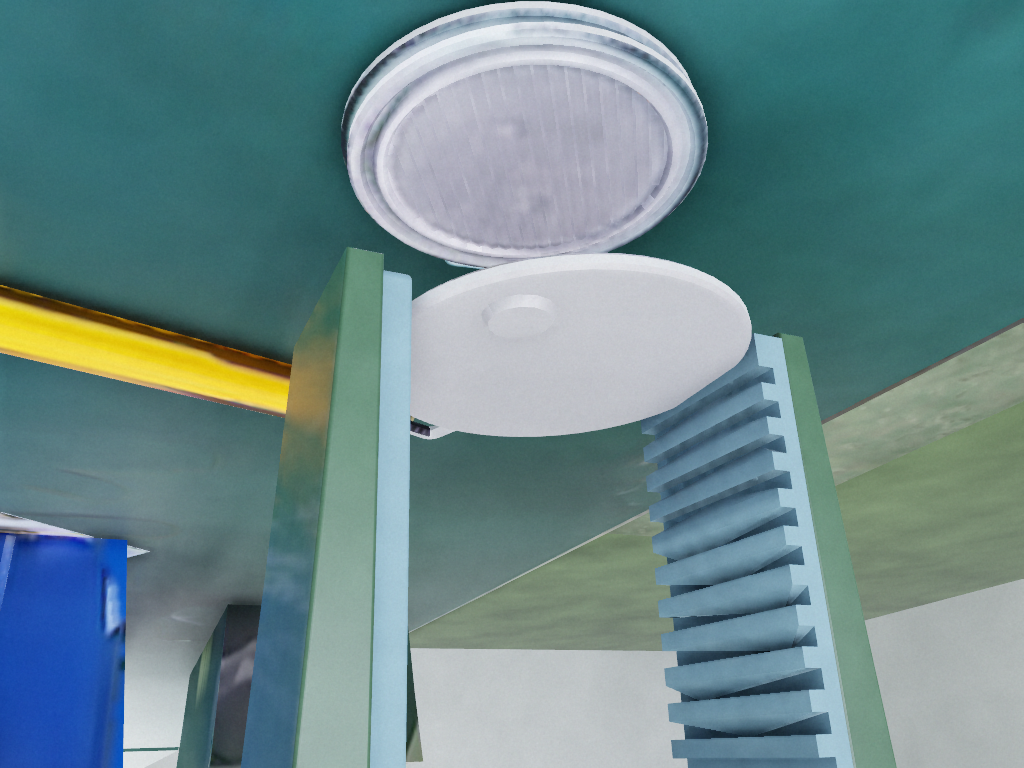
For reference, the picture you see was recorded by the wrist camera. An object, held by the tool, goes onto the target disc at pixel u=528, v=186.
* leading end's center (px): (543, 361)
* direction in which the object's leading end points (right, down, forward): [-0.08, -0.91, 0.42]
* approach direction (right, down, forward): [-0.06, -0.90, 0.43]
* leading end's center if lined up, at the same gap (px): (541, 344)
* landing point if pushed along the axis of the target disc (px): (530, 206)

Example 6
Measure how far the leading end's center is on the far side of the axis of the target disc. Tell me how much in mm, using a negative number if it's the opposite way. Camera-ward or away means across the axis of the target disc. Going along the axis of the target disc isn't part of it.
4

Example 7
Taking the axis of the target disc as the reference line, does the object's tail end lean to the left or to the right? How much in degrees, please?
right, 1 deg

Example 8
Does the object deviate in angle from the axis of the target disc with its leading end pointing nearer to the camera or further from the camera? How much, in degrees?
nearer, 1 deg

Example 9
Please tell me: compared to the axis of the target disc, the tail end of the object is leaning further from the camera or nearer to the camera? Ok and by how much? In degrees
further, 1 deg
